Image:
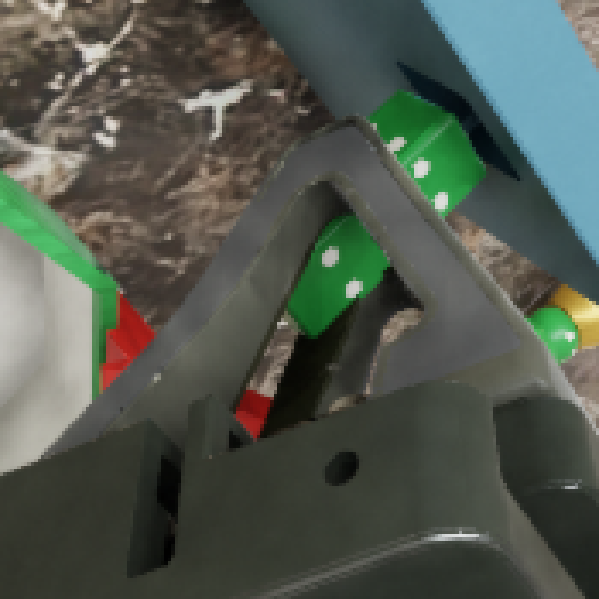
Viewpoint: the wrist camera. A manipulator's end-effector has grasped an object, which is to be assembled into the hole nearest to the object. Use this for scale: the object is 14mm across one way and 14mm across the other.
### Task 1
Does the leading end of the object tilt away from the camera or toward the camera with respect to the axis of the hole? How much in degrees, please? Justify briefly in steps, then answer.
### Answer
If it were straight, the object would be seen about 78° from end-on
It's seen about 72° from end-on
Its back end leans 78 - 72 = 6° toward the camera, so its leading end points away from the camera
=> away, 6 deg
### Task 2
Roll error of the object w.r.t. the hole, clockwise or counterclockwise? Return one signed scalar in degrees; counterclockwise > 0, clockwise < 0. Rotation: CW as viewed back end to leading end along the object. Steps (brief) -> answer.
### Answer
Across its leading end, its midline runs from [425, 96] to [463, 161]
Matched to the hole, that would run from [425, 96] to [464, 161]
So it's rolled about 1° clockwise
=> -1
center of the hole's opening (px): [458, 121]
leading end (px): [445, 129]
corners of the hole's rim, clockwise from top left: [391, 57], [464, 96], [525, 185], [452, 142]
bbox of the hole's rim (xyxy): [391, 57, 525, 185]
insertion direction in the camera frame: [0.69, -0.68, 0.25]
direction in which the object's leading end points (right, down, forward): [0.67, -0.66, 0.34]
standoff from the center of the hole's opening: 1.6 mm
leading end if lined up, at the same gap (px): [450, 128]
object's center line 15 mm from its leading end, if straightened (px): [373, 199]
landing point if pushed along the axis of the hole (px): [452, 122]
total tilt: 6 deg
